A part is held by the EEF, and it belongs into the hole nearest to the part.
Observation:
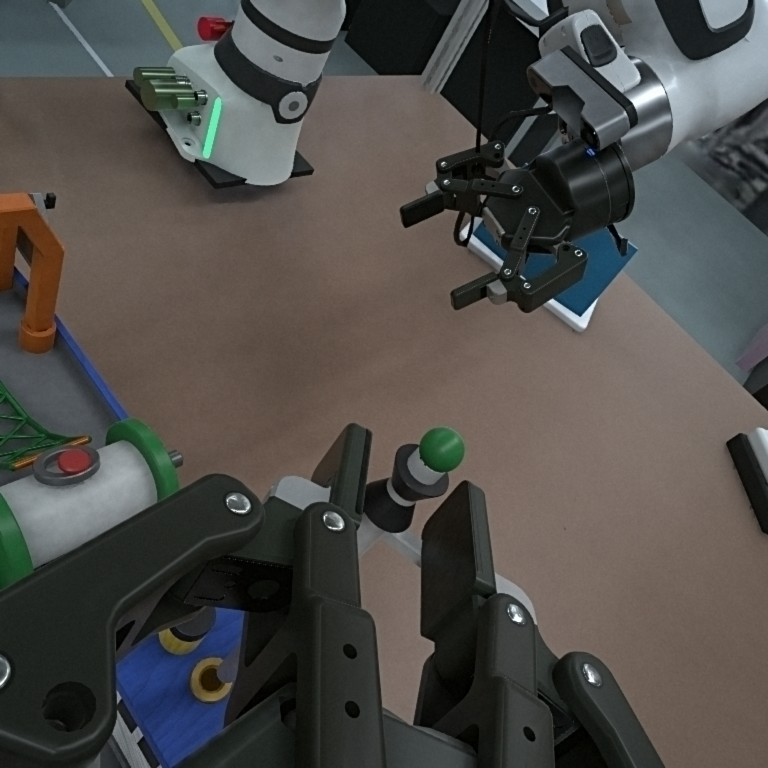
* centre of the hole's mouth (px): [212, 678]
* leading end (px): [225, 673]
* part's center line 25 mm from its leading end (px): [250, 648]
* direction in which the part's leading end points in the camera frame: [-0.50, 0.63, 0.60]
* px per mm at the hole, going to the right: 2.6
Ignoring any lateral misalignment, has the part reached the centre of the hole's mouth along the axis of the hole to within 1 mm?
no
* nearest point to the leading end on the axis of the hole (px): [221, 669]
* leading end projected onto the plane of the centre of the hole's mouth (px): [216, 683]
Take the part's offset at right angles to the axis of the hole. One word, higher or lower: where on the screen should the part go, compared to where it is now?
higher
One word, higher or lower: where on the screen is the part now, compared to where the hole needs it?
lower
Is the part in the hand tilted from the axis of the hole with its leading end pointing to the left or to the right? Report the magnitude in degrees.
3° left
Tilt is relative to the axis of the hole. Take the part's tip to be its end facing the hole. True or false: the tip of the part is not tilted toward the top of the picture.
True
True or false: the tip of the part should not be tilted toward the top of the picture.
False
